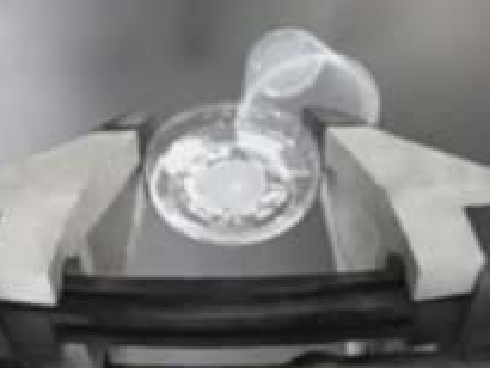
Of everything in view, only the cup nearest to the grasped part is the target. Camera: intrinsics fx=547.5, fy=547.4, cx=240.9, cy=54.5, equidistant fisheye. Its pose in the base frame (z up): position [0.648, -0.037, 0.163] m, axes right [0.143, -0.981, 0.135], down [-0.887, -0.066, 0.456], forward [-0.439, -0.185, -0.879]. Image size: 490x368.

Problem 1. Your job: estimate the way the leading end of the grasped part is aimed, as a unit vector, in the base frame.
[0.07, -0.10, -0.99]
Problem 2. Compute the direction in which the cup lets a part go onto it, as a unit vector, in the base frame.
[0.00, 0.00, -1.00]
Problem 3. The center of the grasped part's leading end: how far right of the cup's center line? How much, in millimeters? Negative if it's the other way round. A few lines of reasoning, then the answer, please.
Leading end at (232, 172), cup at (309, 120)
Gap along the axis ≈ 15.3 mm
Pushed straight on, it lands at (226, 139)
Its miss has a component of 85.7 px left
Scale that way ≈ 3.45 px/mm
Offset = 85.7 / 3.45 = 24.8 mm
Answer: -24.8
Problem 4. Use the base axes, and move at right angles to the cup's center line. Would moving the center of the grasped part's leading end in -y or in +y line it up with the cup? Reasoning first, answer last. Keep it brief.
Move right ≈ 24.9 mm, along [0.40, -0.92, 0.00]
Move away from the camera ≈ 2.4 mm, along [-0.92, -0.40, 0.00]
y: 24.9 × -0.92 + 2.4 × -0.4 = -23.9 mm
Answer: -y
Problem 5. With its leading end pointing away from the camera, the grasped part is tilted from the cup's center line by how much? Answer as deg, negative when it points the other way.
-1
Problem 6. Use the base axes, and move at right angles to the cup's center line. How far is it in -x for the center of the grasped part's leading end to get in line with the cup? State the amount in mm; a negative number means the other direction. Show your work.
Move right ≈ 24.9 mm, along [0.40, -0.92, 0.00]
Move away from the camera ≈ 2.4 mm, along [-0.92, -0.40, 0.00]
x: 24.9 × 0.4 + 2.4 × -0.92 = 7.8 mm
Answer: -7.8
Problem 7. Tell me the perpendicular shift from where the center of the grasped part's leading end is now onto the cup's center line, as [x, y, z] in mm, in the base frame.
[7.7, -23.7, 0.0]
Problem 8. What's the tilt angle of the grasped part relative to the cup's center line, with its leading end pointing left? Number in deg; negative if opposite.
-7
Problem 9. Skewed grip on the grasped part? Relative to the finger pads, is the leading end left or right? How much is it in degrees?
0°
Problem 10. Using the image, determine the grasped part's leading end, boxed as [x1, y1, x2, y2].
[144, 100, 320, 230]
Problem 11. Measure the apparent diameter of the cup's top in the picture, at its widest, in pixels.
149 px
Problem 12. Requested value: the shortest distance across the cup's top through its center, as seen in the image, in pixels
118 px
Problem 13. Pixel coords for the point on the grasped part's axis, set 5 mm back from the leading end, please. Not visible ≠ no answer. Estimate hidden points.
(232, 185)
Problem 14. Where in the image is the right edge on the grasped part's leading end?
(319, 153)
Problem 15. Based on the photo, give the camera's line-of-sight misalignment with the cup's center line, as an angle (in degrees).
37°
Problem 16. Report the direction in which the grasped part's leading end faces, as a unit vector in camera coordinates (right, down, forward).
[-0.02, -0.51, 0.86]
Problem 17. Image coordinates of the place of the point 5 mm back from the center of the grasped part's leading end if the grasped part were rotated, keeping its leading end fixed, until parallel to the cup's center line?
(235, 184)
